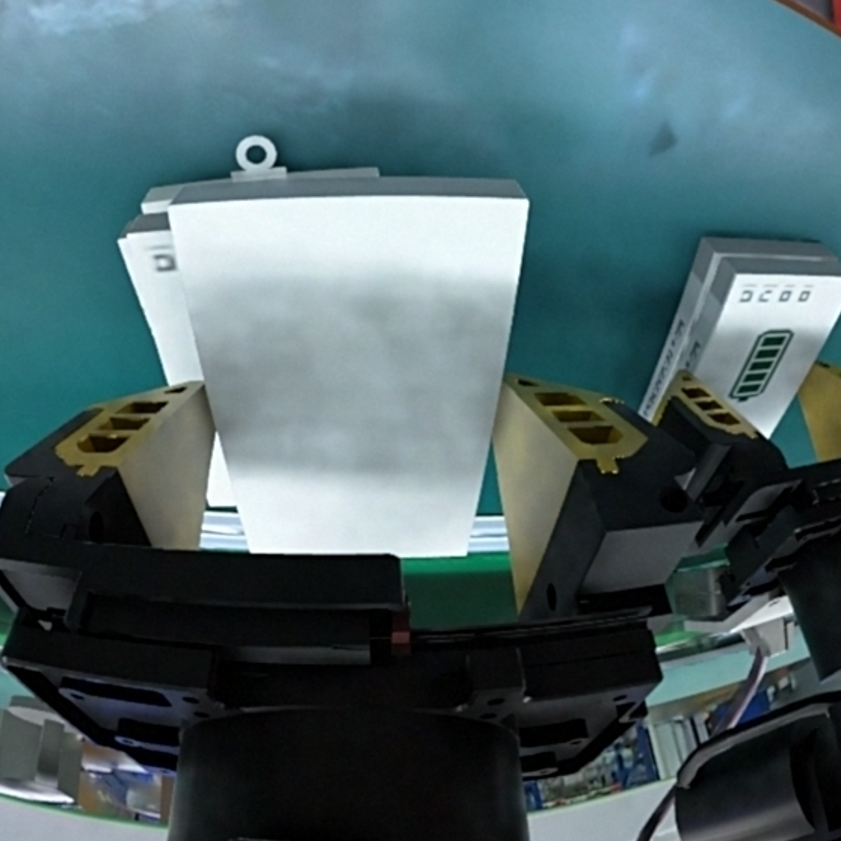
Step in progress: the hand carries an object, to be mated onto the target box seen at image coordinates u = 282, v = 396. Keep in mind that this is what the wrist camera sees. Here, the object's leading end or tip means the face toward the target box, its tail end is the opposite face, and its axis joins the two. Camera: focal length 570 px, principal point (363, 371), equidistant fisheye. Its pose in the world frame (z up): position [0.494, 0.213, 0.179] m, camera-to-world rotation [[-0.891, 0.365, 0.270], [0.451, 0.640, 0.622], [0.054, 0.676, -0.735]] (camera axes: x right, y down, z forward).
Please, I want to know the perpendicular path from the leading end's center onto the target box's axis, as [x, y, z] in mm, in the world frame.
[30.6, 7.1, 0.0]
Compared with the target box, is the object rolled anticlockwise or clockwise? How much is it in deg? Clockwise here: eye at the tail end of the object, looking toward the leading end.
anticlockwise, 1°
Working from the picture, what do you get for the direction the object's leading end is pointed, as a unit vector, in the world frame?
[-0.02, 0.09, -1.00]
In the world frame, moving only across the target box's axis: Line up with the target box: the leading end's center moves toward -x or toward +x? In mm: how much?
+x, 30.6 mm
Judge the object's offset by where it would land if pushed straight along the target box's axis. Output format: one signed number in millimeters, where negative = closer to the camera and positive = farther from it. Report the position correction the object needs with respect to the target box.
21.7
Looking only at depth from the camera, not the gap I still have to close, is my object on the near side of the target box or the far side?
It's on the near side.
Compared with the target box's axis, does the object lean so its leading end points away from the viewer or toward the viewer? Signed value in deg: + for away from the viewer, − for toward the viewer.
4
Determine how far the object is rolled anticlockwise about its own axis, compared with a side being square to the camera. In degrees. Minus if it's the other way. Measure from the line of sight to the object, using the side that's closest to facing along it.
3
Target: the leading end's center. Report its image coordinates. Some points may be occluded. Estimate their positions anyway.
(354, 396)
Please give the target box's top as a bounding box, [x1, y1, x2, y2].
[124, 217, 405, 506]
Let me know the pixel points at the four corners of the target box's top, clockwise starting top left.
(124, 233), (405, 217), (390, 501), (209, 506)
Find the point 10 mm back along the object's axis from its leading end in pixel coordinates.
(353, 420)
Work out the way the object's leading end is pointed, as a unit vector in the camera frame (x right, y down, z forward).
[0.00, -0.62, 0.78]
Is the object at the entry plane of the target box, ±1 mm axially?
no
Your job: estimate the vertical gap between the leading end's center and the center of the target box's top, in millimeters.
21.3 mm
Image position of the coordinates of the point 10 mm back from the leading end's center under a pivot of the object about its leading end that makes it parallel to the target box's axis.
(355, 421)
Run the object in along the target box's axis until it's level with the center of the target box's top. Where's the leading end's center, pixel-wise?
(351, 348)
